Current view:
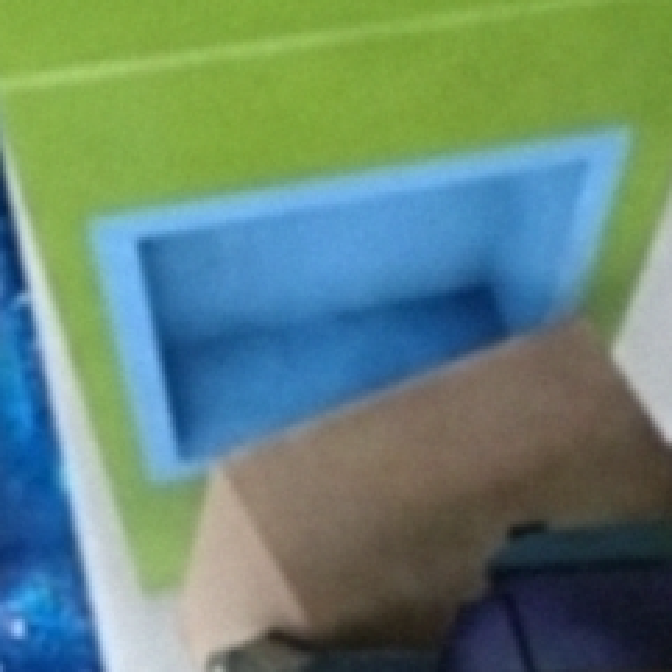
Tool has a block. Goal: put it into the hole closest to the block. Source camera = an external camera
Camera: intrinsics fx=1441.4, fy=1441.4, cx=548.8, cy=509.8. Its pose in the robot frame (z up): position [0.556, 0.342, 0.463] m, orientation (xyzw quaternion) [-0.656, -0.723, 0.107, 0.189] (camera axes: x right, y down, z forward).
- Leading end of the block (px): (365, 476)
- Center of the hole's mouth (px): (364, 326)
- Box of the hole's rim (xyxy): [134, 157, 591, 463]
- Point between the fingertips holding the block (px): (462, 592)
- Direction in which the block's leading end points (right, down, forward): [-0.52, -0.83, 0.21]
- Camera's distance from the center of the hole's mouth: 21.0 cm
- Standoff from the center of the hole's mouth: 17.7 mm
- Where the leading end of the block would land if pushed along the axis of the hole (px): (334, 373)
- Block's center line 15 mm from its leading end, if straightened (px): (392, 568)

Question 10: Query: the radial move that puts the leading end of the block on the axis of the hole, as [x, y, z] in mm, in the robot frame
[-1.7, 4.2, 11.8]

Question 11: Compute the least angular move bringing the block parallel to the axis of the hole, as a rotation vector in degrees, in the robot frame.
[2, -4, -14]

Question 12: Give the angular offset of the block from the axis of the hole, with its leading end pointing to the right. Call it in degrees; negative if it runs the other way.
-13

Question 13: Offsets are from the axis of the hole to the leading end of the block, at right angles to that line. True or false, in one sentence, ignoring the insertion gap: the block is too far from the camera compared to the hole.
True, it is too far from the camera.

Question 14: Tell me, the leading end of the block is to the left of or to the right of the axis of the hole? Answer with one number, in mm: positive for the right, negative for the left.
-6.3

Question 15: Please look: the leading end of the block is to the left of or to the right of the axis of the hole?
Left

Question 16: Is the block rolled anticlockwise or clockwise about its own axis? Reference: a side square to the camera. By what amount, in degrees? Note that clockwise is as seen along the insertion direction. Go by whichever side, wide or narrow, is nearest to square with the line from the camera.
Clockwise, 23°

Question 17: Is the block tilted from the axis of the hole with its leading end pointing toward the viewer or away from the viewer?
Toward

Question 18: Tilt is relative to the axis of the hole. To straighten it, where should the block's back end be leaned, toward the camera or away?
It should be leaned toward the camera.

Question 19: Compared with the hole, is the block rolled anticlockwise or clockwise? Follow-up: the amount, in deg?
Clockwise, 9°

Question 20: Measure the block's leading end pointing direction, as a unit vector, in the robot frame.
[-0.80, -0.59, 0.08]

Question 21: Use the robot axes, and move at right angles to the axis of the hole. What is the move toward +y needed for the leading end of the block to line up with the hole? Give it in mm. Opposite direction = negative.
4.2
